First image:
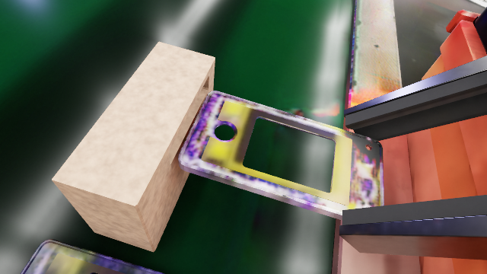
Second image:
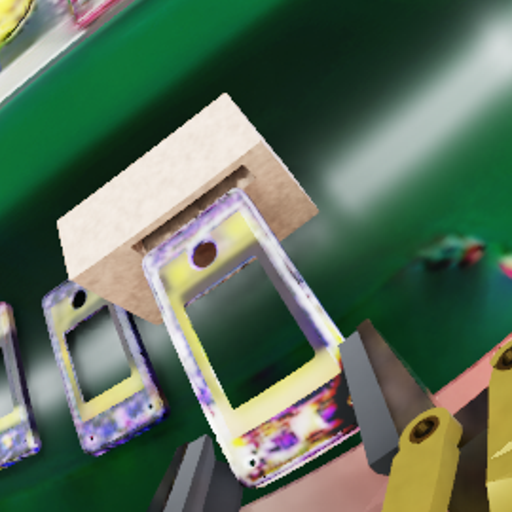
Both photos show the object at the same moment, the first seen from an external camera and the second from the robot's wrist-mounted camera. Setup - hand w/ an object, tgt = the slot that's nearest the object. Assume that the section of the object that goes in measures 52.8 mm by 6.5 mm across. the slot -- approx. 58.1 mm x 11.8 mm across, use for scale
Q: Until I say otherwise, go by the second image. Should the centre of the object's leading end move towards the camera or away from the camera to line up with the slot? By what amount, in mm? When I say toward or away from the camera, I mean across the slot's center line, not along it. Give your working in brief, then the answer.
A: The second image: leading end at (191, 225), slot at (193, 213)
The first image: leading end at (194, 125), slot at (191, 116)
Let g be the gap along the axis, d the offset away from the second image's camera, and s the offset to the right in the second image
s ≈ -2.8 mm
In the second image it looks 4.0 mm out along the axis: 0.76 g + 0.65 d + 0.01 s = 4.0
In the first image it looks 3.9 mm across the axis (down is positive): 0.82 d - 0.58 s = 3.9
Solving: g = 2.9 mm, d = 2.8 mm
Answer: towards, 2.8 mm
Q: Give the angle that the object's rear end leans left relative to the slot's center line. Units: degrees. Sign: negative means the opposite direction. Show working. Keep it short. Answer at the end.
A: Leading end at (191, 225)
50 mm back along its center line: (242, 322)
If it were straight, that would be at (239, 322)
The difference has a component of 2.2 px right
At about 2.88 px/mm, that's 2.2 / 2.88 = 0.8 mm
Its rear end leans asin(0.8 / 50) = 1° that way, so its leading end points left
Answer: -1
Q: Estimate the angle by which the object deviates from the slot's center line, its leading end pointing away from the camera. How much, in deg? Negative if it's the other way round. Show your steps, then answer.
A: If it were straight, the object would be seen about 50° from end-on
It's seen about 52° from end-on
Its rear end leans 52 - 50 = 2° away from the camera, so its leading end points towards the camera
Answer: -2
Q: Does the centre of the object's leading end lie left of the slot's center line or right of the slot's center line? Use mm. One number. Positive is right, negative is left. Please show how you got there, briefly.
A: Leading end at (191, 225), slot at (193, 213)
Gap along the axis ≈ 2.9 mm
Pushed straight in, it lands at (188, 220)
Its miss has a component of 6.8 px left
Scale that way ≈ 2.44 px/mm
Offset = 6.8 / 2.44 = 2.8 mm
Answer: -2.8
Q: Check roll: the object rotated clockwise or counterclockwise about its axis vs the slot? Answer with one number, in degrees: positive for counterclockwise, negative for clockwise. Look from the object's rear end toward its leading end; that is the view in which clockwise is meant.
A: +2
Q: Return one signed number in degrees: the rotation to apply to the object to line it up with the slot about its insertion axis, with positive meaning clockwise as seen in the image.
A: 2
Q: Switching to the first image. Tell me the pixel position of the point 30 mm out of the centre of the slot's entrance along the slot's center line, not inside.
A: (244, 132)
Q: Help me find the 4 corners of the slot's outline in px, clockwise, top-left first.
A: (209, 75), (208, 89), (170, 165), (168, 152)
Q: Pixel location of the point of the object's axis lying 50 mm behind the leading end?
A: (282, 152)
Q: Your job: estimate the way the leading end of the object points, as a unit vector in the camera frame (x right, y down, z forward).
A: [-0.96, -0.29, 0.03]
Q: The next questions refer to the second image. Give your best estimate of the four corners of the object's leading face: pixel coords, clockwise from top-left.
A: (140, 257), (235, 184), (242, 191), (149, 262)
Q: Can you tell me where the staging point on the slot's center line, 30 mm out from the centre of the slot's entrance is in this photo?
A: (220, 267)
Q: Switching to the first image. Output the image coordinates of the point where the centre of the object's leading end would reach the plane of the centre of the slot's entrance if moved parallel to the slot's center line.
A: (188, 123)
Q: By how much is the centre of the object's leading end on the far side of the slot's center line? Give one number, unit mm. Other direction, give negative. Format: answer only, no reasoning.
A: -0.6
